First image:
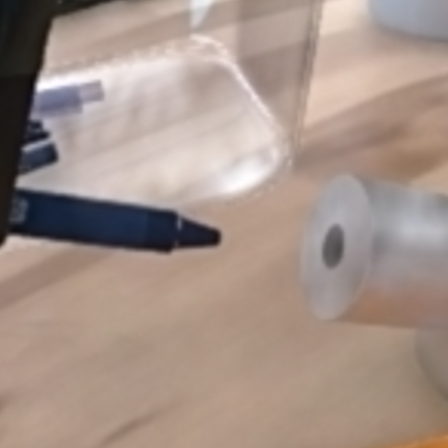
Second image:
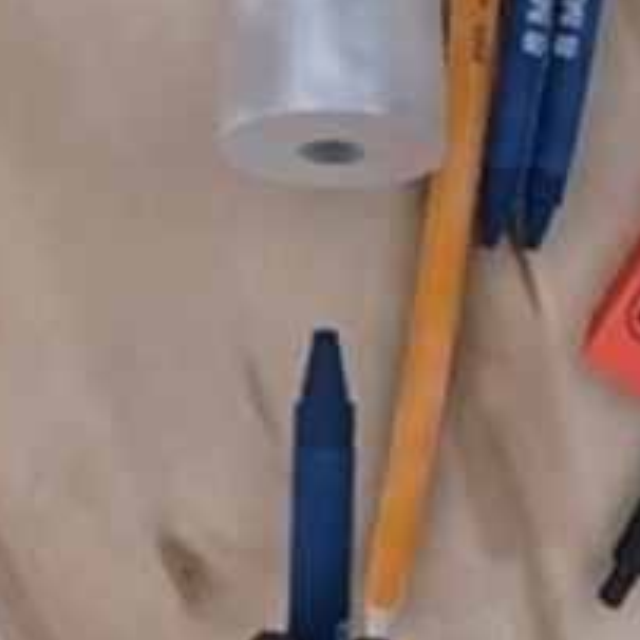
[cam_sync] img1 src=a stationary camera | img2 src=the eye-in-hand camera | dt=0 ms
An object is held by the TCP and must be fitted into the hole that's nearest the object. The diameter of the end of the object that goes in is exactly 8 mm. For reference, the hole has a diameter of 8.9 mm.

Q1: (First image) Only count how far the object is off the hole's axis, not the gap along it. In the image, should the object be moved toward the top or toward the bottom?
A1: Top
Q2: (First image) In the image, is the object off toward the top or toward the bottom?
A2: Bottom
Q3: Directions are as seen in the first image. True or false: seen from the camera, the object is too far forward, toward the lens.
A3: False
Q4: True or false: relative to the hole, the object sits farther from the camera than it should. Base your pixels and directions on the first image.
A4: True
